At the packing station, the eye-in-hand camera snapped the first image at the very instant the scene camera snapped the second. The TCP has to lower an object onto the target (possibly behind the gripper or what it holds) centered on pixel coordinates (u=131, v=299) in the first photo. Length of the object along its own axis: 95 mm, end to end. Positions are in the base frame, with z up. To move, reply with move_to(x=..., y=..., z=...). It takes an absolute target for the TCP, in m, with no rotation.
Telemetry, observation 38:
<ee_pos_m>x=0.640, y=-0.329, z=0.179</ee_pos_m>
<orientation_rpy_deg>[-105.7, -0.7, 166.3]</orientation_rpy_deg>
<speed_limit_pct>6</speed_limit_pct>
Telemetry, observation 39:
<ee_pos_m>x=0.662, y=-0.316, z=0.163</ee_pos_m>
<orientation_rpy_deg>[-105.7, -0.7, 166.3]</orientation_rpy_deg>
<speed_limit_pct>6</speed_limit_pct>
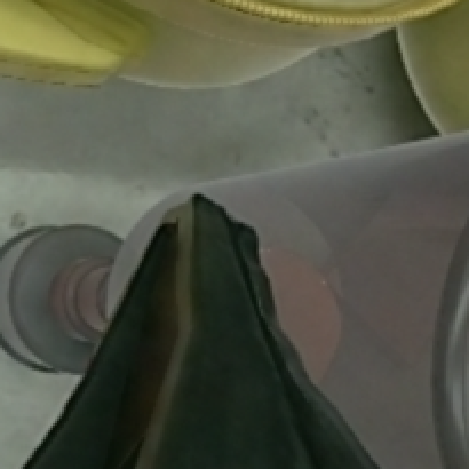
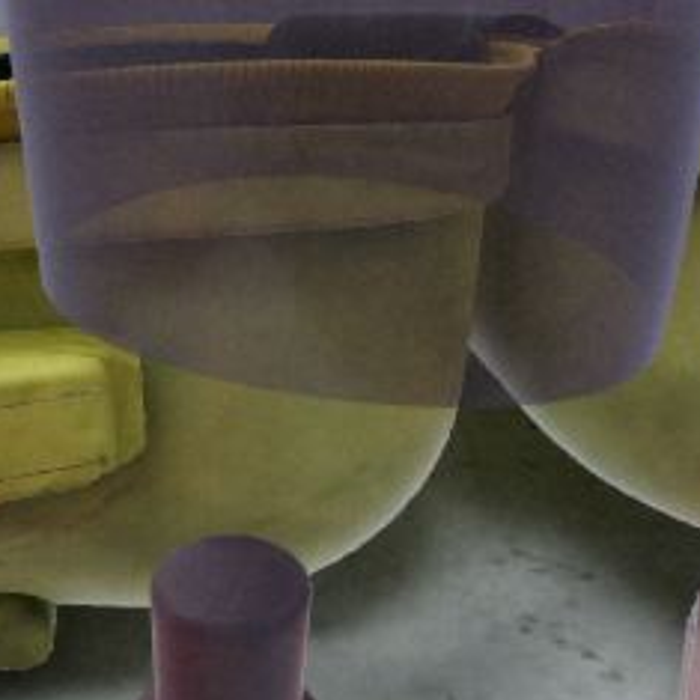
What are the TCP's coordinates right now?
x=0.662, y=-0.316, z=0.163
